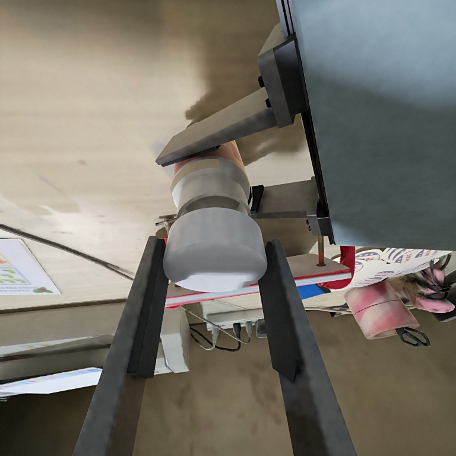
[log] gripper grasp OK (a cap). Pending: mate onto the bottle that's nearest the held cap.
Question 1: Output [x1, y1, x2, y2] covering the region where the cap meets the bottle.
[150, 150, 280, 280]
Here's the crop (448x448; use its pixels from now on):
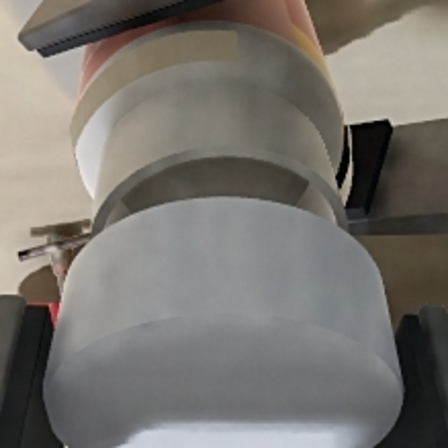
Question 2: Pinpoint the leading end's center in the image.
[225, 313]
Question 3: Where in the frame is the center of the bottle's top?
[222, 252]
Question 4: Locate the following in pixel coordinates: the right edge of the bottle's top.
[350, 238]
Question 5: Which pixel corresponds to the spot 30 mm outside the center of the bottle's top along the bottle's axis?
[238, 393]
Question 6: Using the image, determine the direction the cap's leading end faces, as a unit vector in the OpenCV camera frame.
[-0.04, -0.75, 0.66]
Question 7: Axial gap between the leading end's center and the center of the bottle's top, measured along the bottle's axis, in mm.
14 mm
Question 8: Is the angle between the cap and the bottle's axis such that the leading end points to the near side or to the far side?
Near side
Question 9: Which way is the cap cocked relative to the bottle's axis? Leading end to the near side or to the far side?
Near side
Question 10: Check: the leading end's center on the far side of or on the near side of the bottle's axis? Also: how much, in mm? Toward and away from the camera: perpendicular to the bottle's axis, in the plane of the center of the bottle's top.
0 mm
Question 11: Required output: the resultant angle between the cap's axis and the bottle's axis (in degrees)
5.6°
